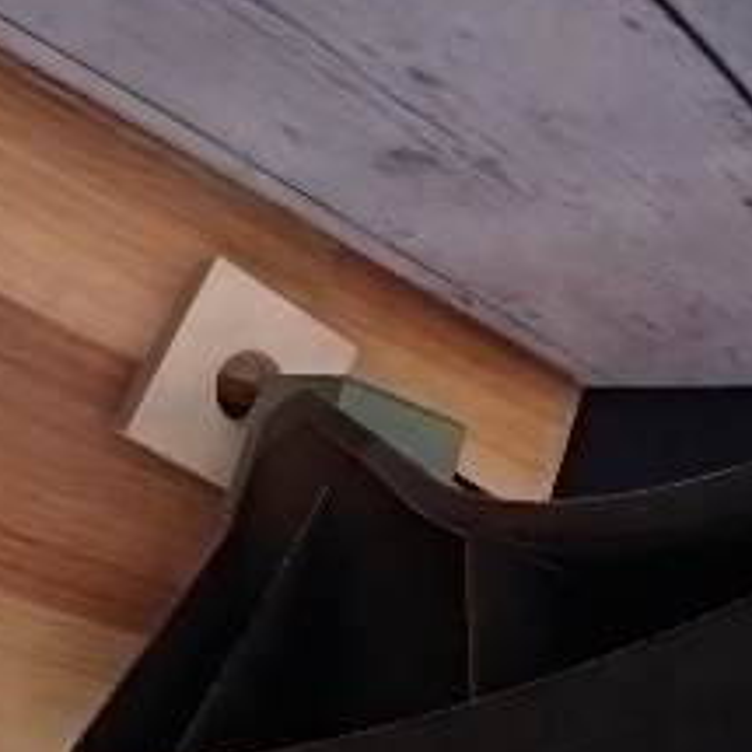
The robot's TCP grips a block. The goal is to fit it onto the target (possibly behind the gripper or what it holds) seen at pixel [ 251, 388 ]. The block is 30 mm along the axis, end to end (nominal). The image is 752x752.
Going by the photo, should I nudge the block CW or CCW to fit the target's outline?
Nudge it 8° CW.
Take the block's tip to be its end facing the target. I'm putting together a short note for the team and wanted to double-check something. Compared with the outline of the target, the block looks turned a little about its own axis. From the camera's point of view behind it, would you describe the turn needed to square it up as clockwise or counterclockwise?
Clockwise
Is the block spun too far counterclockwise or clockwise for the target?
Counterclockwise
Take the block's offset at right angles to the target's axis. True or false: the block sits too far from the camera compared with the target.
True
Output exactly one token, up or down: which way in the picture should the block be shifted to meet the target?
up
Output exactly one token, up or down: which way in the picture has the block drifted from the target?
down
